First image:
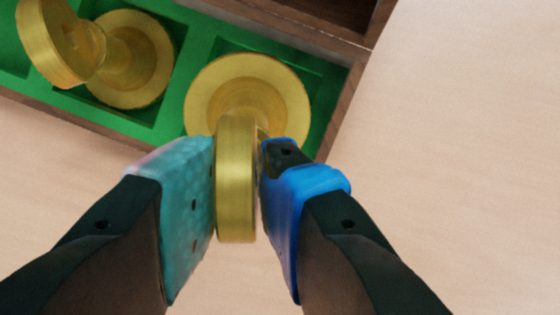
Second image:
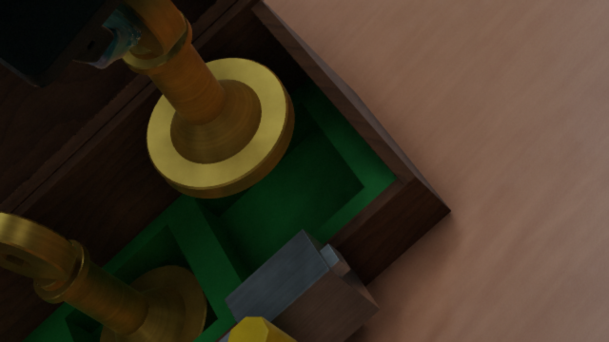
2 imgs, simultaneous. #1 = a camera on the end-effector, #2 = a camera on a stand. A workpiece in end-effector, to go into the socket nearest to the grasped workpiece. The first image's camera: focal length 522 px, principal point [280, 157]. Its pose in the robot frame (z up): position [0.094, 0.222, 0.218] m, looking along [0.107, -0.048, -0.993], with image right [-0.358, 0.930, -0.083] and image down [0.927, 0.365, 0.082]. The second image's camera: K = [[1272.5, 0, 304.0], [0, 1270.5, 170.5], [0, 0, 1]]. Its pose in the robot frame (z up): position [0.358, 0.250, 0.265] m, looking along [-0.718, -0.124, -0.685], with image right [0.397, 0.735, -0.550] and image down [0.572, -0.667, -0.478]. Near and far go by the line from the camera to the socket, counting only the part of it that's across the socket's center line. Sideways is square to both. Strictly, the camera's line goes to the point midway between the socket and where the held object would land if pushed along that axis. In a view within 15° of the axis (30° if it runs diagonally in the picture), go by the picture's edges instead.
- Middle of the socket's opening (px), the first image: [249, 108]
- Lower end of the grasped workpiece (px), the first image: [247, 112]
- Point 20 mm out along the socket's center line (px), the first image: [241, 107]
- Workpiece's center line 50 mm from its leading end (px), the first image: [240, 164]
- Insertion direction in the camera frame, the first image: [0.08, -0.08, 0.99]
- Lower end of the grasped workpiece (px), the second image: [223, 132]
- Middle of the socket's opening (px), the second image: [275, 193]
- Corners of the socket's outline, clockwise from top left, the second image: [193, 199], [301, 100], [365, 187], [247, 293]
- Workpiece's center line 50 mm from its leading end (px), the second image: [144, 25]
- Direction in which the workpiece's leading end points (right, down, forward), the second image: [0.32, 0.47, 0.82]
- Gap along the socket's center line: 29.5 mm
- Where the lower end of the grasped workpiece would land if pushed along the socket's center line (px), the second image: [286, 184]
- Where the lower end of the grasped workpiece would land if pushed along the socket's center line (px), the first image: [259, 112]

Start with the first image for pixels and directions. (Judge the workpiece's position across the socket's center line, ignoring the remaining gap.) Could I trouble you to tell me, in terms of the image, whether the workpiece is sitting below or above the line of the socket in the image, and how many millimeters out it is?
Below, 1.8 mm

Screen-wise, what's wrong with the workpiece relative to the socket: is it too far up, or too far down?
It's too far down on the screen.

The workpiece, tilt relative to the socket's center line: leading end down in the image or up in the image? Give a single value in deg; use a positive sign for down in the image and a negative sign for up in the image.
-14

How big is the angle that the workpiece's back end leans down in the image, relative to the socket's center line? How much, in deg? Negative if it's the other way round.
14

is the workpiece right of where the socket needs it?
yes

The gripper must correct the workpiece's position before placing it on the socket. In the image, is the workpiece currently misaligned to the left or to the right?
To the right

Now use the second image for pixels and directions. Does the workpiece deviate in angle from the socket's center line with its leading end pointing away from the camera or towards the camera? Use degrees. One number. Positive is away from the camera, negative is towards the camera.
13

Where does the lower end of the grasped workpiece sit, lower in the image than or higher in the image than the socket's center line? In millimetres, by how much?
Higher, 3.9 mm

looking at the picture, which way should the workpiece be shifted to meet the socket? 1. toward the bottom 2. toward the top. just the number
1
